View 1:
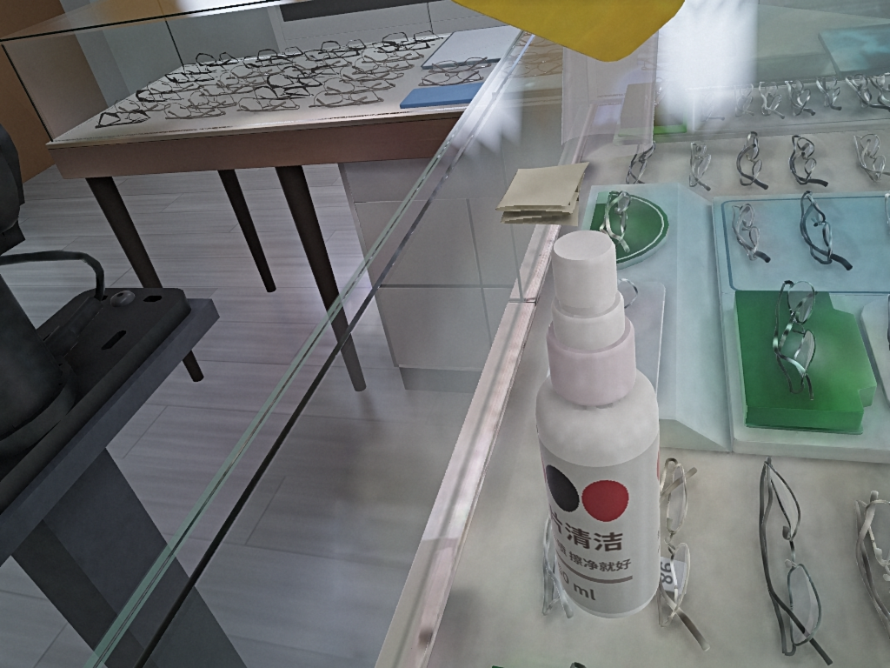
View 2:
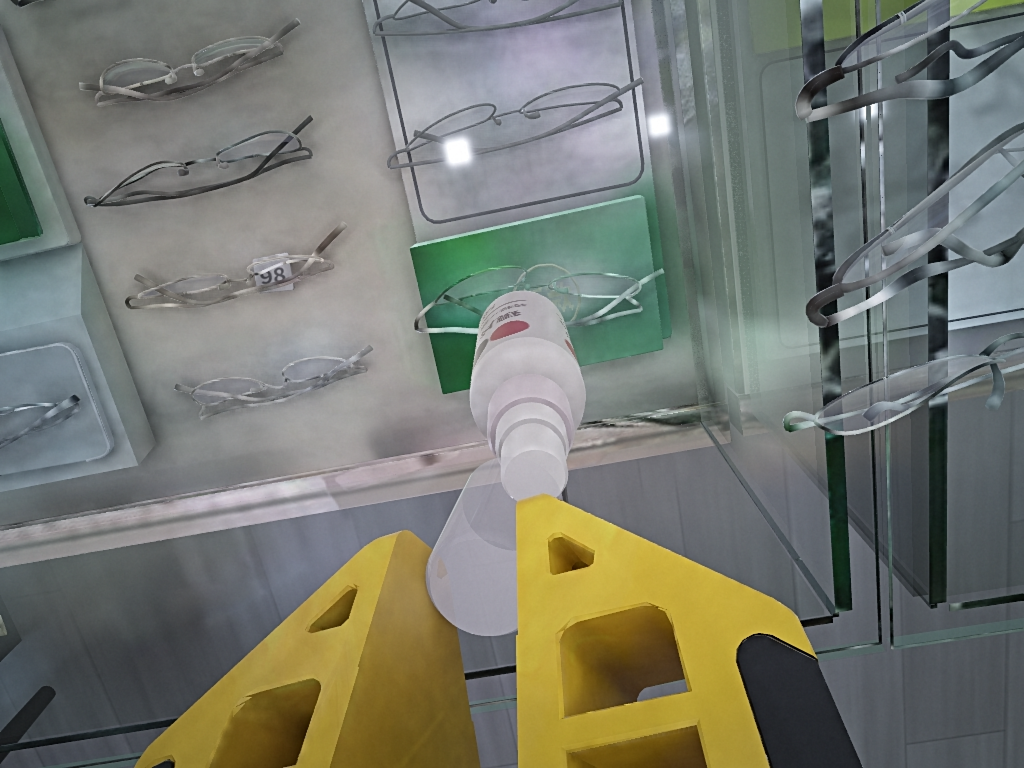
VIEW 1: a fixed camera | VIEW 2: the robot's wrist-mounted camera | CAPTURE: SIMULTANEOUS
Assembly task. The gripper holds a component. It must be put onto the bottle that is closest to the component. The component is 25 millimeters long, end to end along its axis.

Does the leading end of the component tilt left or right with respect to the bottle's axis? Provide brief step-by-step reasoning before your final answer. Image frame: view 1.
Leading end at [606, 145]
10 mm back along its center line: [608, 88]
If it were straight, that would be at [603, 91]
The difference has a component of 4.9 px right
At about 5.82 px/mm, that's 4.9 / 5.82 = 0.8 mm
Its rear end leans asin(0.8 / 10) = 5° that way, so its leading end points left
Answer: left

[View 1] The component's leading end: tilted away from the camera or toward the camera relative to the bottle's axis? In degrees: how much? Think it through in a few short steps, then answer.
If it were straight, the component would be seen about 68° from end-on
It's seen about 75° from end-on
Its rear end leans 75 - 68 = 7° away from the camera, so its leading end points toward the camera
Answer: toward, 7°

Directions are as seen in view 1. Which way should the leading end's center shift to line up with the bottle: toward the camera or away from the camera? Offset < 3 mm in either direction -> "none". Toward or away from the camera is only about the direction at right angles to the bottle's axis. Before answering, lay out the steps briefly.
View 1: leading end at [606, 145], bottle at [582, 244]
View 2: leading end at [512, 504], bottle at [534, 478]
Let g be the gap along the axis, d the offset away from view 1's camera, and s the offset to the right in view 1
s ≈ 5.5 mm
In view 1 it looks 17.7 mm out along the axis: 0.87 g + 0.5 d - 0.01 s = 17.7
In view 2 it looks -3.7 mm across the axis (right is positive): -0.96 d - 0.27 s = -3.7
Solving: g = 19.1 mm, d = 2.3 mm
Answer: none
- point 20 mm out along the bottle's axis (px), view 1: [575, 149]
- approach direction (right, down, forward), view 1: [0.18, 0.80, 0.58]
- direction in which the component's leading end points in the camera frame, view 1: [0.08, 0.87, 0.49]
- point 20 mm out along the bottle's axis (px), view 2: [536, 532]
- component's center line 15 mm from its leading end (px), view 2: [496, 550]
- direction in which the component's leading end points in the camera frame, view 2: [0.15, -0.27, 0.95]
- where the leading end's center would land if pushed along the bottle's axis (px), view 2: [513, 455]
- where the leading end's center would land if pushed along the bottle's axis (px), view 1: [610, 236]
